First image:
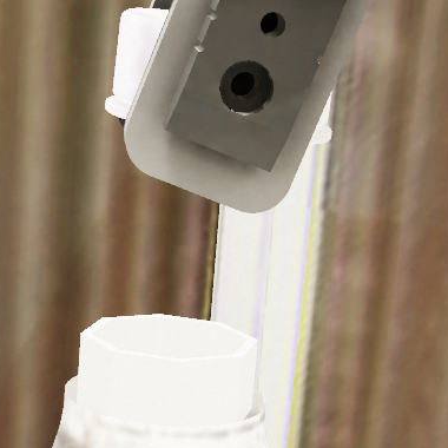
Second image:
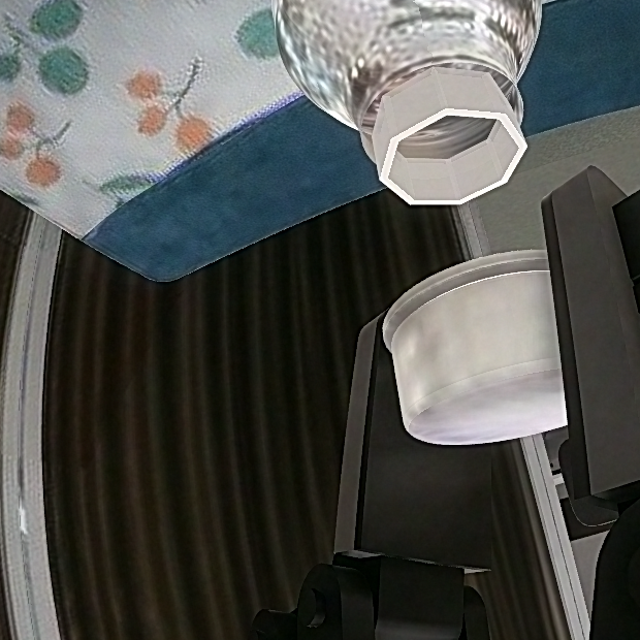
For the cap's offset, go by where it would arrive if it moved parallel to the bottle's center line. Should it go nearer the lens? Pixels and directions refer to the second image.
No

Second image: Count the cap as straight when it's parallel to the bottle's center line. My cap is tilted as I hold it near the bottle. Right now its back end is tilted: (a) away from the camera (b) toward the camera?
b

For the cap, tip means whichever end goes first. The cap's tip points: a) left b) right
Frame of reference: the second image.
b

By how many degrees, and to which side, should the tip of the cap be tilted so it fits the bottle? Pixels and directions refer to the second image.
3° to the left
